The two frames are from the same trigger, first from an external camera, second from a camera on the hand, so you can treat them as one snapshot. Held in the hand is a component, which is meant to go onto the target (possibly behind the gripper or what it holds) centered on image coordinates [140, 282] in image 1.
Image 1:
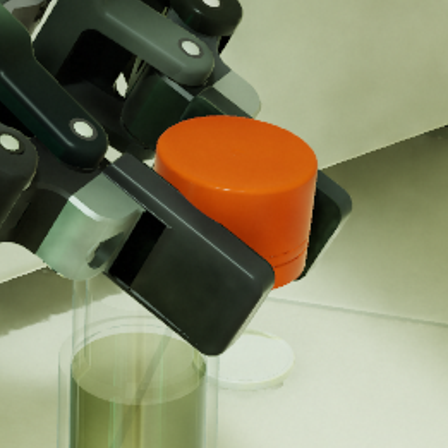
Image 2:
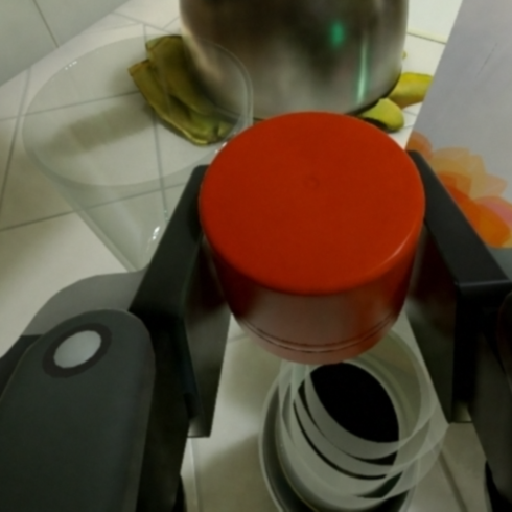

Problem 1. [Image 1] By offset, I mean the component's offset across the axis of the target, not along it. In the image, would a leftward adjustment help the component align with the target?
Yes
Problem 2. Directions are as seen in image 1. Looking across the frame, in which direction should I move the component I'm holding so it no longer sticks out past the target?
To the left.
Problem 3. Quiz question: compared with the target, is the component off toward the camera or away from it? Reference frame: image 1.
Away from it
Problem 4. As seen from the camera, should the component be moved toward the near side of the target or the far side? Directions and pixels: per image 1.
near
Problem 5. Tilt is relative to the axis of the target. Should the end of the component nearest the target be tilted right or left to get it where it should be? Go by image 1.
right
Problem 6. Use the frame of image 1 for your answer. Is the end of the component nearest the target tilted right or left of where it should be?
left
